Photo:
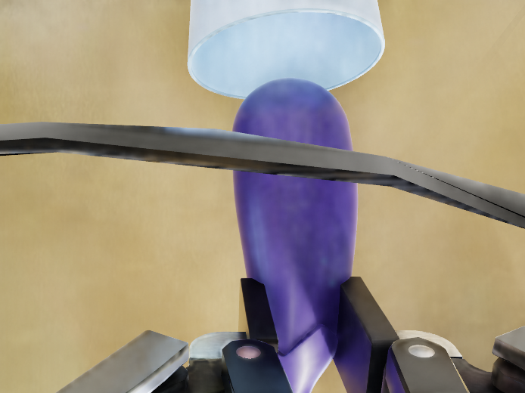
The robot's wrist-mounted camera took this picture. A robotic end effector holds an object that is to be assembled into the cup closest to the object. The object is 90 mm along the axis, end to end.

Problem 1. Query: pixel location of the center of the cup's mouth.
(284, 61)
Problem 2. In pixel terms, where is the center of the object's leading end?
(284, 80)
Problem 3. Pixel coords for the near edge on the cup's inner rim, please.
(281, 13)
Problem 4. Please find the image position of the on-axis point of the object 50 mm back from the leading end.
(298, 271)
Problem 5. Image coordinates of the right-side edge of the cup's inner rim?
(380, 50)
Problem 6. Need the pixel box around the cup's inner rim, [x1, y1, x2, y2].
[192, 13, 380, 98]
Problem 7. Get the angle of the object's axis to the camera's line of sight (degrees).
72 deg
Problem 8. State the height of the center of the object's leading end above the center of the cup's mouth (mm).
1.8 mm
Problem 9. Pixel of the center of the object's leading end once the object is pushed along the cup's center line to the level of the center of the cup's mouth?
(284, 73)
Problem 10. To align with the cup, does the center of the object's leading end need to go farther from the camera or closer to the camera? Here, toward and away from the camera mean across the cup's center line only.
closer
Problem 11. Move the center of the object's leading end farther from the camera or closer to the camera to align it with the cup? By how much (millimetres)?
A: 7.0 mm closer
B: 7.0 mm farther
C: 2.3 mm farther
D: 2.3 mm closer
A
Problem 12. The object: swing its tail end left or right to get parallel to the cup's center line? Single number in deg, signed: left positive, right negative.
+1
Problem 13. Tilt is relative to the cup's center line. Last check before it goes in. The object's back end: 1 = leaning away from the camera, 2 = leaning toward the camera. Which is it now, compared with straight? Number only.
1
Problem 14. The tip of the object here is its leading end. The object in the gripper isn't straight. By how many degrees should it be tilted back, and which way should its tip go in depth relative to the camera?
5°, tip away from the camera
